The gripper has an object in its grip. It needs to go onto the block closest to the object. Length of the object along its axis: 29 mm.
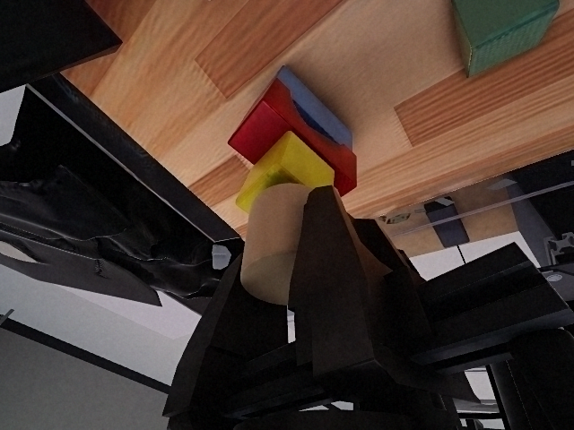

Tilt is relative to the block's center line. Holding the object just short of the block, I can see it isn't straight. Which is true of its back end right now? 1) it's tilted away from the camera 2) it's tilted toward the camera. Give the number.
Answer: 2

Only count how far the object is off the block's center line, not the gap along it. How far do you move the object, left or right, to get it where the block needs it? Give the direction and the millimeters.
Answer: 3.8 mm left

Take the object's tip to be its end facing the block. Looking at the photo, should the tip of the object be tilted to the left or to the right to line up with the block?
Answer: To the right.

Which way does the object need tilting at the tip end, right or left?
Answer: Right

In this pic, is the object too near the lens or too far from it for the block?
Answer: Too near

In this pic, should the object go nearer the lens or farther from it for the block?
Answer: Farther

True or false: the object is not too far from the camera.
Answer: True
